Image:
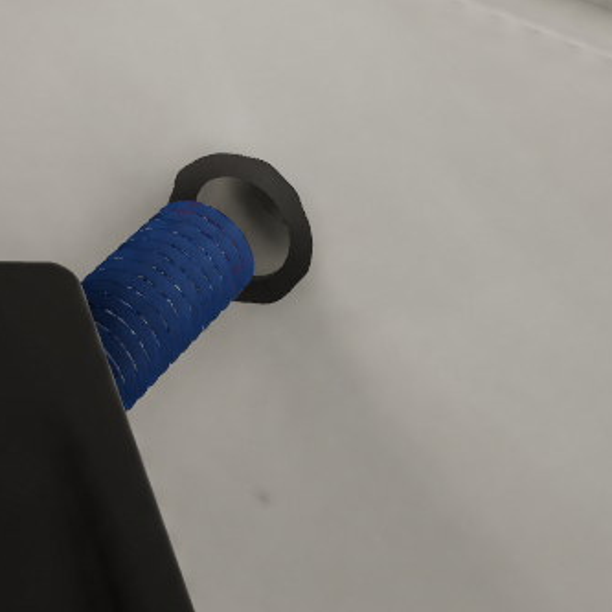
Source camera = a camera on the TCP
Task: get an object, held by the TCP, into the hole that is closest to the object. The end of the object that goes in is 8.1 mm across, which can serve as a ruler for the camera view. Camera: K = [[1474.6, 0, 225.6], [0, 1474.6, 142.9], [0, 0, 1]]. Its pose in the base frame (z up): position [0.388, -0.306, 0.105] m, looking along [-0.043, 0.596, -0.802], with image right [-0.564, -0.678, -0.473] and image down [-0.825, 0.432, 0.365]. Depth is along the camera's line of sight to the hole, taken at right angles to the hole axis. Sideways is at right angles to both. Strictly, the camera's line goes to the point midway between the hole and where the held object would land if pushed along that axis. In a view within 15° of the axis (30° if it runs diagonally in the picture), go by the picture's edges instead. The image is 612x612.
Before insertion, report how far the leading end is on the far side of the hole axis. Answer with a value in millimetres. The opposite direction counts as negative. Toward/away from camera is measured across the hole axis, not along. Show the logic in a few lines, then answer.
Leading end at (204, 247), hole at (238, 229)
Gap along the axis ≈ 9.9 mm
Pushed straight in, it lands at (267, 192)
Its miss has a component of 46.7 px to the near side
Scale that way ≈ 10.38 px/mm
Offset = 46.7 / 10.38 = 4.5 mm
Final answer: -4.5
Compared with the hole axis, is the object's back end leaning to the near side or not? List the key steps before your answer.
Leading end at (204, 247)
10 mm back along its center line: (122, 325)
If it were straight, that would be at (129, 313)
The difference has a component of 14.3 px to the far side
At about 11.18 px/mm, that's 14.3 / 11.18 = 1.3 mm
Its back end leans asin(1.3 / 10) = 7° that way, so its leading end points to the near side
Final answer: No
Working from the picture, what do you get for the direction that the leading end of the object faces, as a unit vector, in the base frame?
[0.05, -0.12, -0.99]
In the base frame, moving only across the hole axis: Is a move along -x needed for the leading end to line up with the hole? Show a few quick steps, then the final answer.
Move toward the bottom of the picture ≈ 0.6 mm, along [-0.99, -0.15, 0.00]
Move to the far side ≈ 4.5 mm, along [-0.15, 0.99, 0.00]
x: 0.6 × -0.99 + 4.5 × -0.15 = -1.3 mm
Final answer: Yes
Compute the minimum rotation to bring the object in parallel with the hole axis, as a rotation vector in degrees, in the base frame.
[7, 3, 0]
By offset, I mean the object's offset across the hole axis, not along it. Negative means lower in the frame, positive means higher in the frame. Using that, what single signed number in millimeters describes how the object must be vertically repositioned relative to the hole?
-0.6 mm
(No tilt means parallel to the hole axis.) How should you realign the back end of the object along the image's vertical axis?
Tilt it up
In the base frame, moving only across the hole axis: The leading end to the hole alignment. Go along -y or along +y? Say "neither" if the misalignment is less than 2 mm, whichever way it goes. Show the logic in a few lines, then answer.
Move toward the bottom of the picture ≈ 0.6 mm, along [-0.99, -0.15, 0.00]
Move to the far side ≈ 4.5 mm, along [-0.15, 0.99, 0.00]
y: 0.6 × -0.15 + 4.5 × 0.99 = 4.4 mm
Final answer: +y
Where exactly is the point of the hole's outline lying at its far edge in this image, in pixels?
(205, 258)
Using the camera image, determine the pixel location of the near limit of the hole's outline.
(272, 199)
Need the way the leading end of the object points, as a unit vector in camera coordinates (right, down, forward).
[0.52, -0.45, 0.72]
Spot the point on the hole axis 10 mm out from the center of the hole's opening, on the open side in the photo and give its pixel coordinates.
(173, 287)
